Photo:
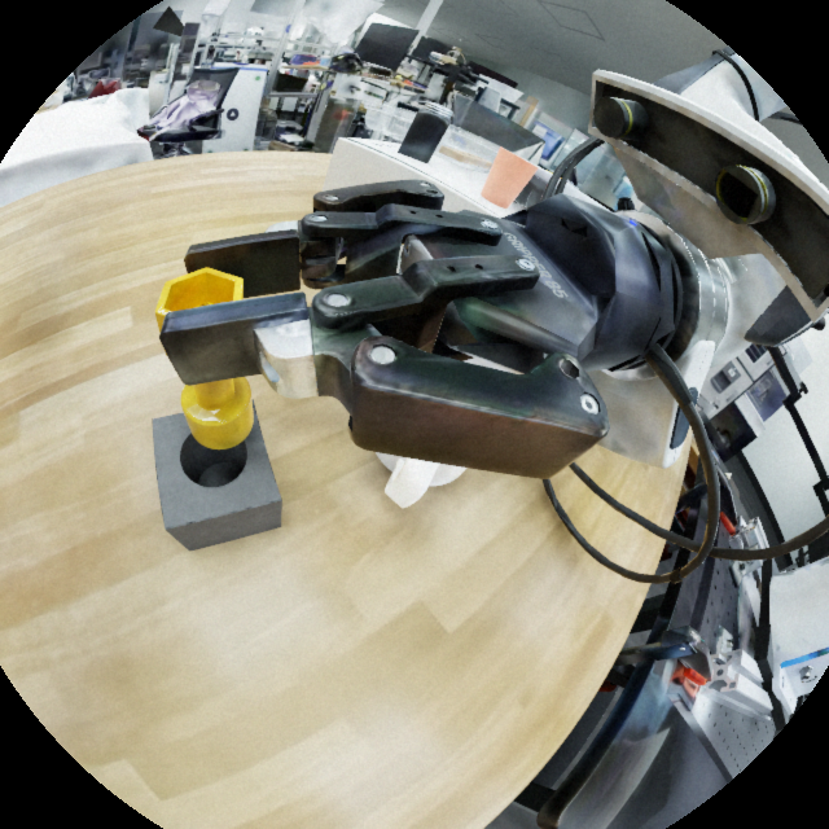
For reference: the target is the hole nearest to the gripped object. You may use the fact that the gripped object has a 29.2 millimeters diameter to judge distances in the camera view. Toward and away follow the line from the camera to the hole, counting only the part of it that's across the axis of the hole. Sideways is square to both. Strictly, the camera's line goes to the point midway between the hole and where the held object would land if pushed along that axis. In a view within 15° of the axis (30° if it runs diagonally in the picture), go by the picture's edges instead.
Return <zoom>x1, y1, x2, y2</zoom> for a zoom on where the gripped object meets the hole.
<zoom>90, 170, 400, 480</zoom>
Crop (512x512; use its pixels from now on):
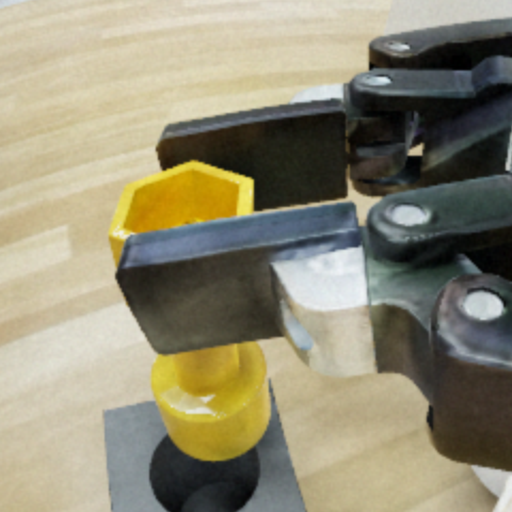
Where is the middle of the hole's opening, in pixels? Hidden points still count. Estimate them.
[204, 468]
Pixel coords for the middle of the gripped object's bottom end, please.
[217, 413]
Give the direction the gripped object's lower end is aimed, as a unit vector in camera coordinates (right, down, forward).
[-0.34, 0.55, 0.76]
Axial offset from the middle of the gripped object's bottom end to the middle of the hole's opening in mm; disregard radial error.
3.8 mm
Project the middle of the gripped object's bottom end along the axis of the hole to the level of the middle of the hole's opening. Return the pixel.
[219, 421]
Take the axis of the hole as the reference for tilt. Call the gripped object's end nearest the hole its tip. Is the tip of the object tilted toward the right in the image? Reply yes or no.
yes
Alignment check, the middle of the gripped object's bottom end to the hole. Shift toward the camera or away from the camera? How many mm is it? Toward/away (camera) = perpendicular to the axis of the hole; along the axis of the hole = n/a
toward, 12.5 mm
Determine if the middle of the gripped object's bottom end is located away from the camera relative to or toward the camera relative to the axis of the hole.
away
